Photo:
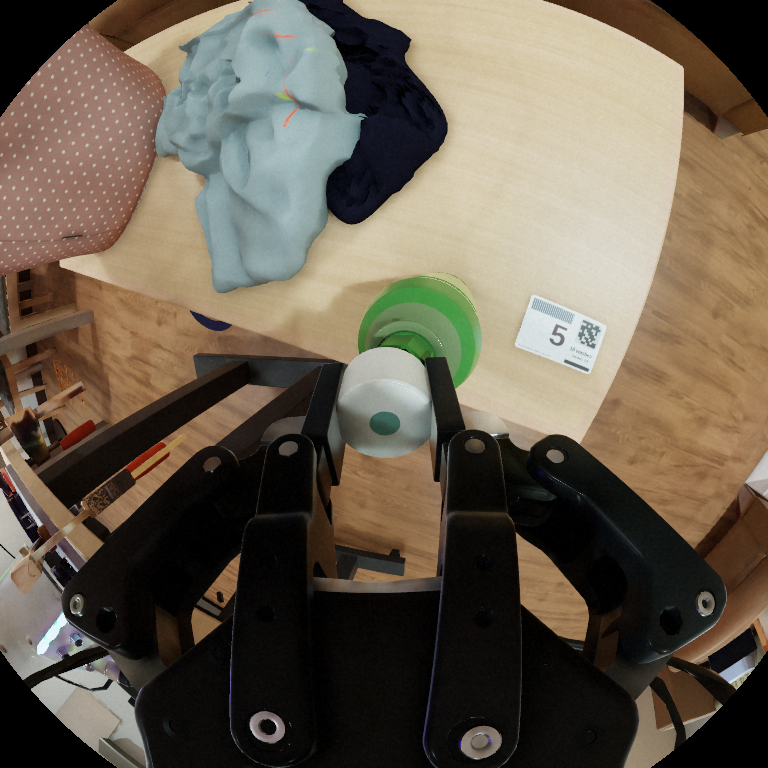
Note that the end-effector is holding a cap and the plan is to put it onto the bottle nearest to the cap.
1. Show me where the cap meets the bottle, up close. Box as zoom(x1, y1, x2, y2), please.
zoom(300, 310, 460, 470)
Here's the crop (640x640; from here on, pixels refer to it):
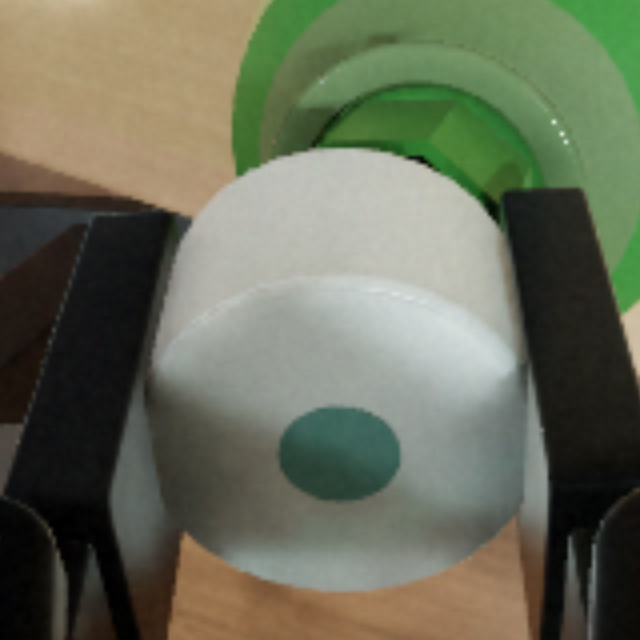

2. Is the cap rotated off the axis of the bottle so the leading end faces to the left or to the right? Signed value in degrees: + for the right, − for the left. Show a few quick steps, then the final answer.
Leading end at (344, 301)
20 mm back along its center line: (339, 449)
If it were straight, that would be at (277, 400)
The difference has a component of 58.4 px to the right
At about 13.39 px/mm, that's 58.4 / 13.39 = 4.4 mm
Its tail end leans asin(4.4 / 20) = 13° that way, so its leading end points to the left
Answer: -13

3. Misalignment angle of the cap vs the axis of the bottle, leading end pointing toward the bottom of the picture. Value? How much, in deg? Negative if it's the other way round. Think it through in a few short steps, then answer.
Leading end at (344, 301)
20 mm back along its center line: (339, 449)
If it were straight, that would be at (277, 400)
The difference has a component of 48.4 px toward the bottom of the picture
At about 12.25 px/mm, that's 48.4 / 12.25 = 4.0 mm
Its tail end leans asin(4.0 / 20) = 12° that way, so its leading end points toward the top of the picture
Answer: -12

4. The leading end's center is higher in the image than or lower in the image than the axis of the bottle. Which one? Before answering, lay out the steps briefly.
Leading end at (344, 301), bottle at (384, 267)
Gap along the axis ≈ 5.0 mm
Pushed straight on, it lands at (358, 280)
Its miss has a component of 16.0 px toward the bottom of the picture
Scale that way ≈ 10.54 px/mm
Offset = 16.0 / 10.54 = 1.5 mm
Answer: Lower
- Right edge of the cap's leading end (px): (518, 295)
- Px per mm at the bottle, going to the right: 11.1
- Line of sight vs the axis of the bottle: 23°
